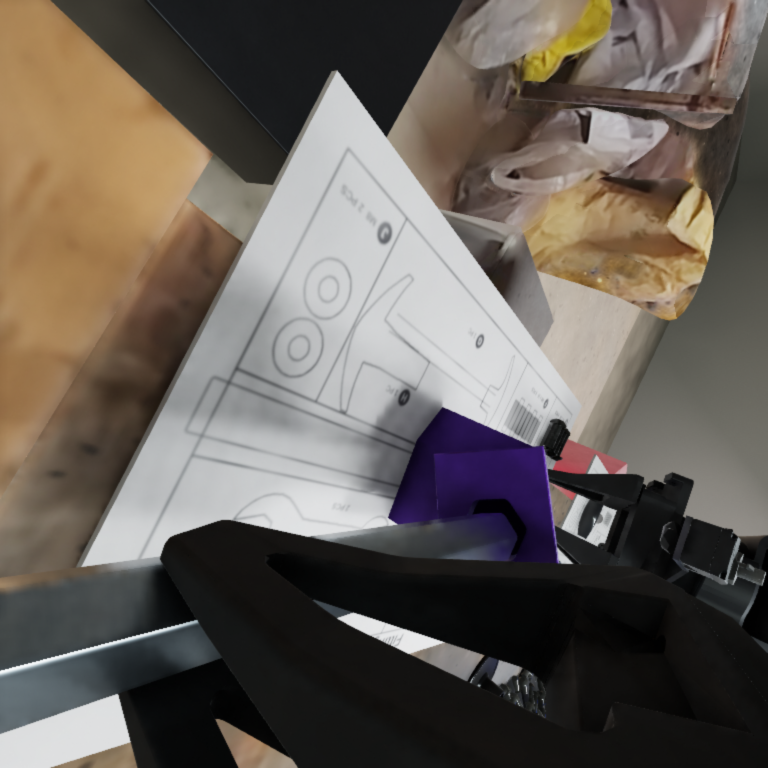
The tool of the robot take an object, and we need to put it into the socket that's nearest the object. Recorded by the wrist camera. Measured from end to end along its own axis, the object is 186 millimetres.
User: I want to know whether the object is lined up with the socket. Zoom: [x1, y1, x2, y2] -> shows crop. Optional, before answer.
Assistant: [370, 460, 560, 650]
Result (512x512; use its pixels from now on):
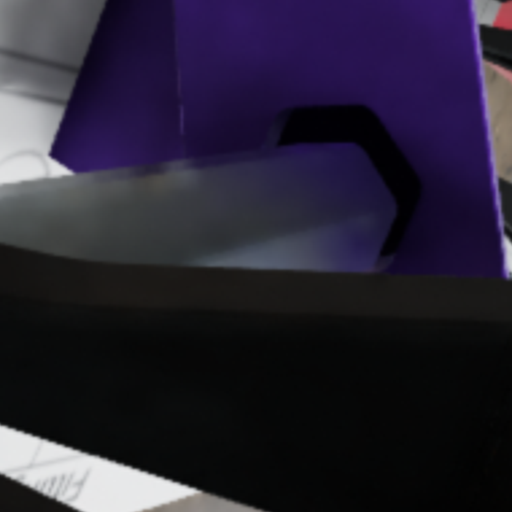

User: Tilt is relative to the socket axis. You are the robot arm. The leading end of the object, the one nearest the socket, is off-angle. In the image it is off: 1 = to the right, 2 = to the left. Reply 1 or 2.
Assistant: 1

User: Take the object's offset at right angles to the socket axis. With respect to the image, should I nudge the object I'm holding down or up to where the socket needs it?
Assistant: up

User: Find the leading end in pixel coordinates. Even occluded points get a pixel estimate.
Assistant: (334,204)

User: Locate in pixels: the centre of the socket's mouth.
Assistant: (331,187)

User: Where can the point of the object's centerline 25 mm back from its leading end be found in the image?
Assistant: (246,225)

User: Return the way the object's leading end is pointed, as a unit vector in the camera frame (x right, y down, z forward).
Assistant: [0.61, 0.16, 0.78]

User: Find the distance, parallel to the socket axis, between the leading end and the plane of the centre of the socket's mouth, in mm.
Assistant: Unclear when looking along the axis: probably 0 to 11 mm. A side view would settle it.

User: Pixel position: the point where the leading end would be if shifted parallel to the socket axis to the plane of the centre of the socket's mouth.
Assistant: (337,202)
